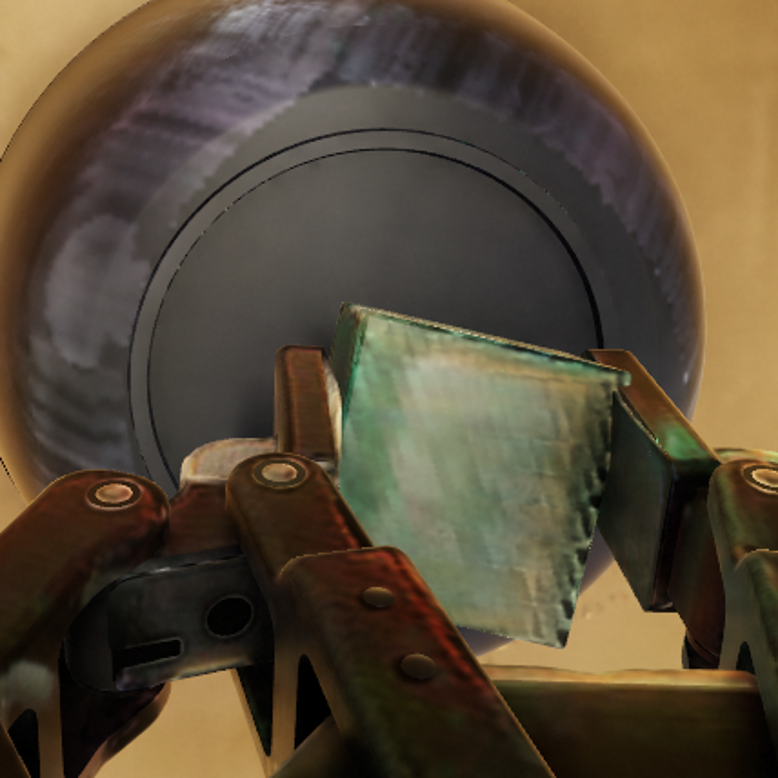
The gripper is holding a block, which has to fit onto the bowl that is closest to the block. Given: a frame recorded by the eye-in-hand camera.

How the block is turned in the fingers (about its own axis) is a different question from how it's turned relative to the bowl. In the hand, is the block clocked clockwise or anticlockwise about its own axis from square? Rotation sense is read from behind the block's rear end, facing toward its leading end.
Clockwise
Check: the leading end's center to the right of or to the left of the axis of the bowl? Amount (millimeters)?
Right, 4.9 mm
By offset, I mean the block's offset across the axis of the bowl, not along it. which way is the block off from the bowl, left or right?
right
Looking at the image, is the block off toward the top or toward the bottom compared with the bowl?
It's off toward the bottom of the image.
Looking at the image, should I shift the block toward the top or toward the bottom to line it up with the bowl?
Shift it toward the top of the image.
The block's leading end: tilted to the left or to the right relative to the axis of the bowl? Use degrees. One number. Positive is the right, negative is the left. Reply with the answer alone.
3
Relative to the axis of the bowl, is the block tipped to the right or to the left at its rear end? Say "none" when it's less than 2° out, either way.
Left
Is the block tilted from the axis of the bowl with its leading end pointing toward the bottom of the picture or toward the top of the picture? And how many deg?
Down, 5°
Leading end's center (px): (426, 444)
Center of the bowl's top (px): (369, 377)
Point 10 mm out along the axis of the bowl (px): (379, 391)
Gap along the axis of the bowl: 25.4 mm
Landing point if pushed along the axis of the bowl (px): (395, 403)
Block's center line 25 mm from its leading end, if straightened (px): (468, 498)
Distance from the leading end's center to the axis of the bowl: 7.0 mm
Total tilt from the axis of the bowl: 6°
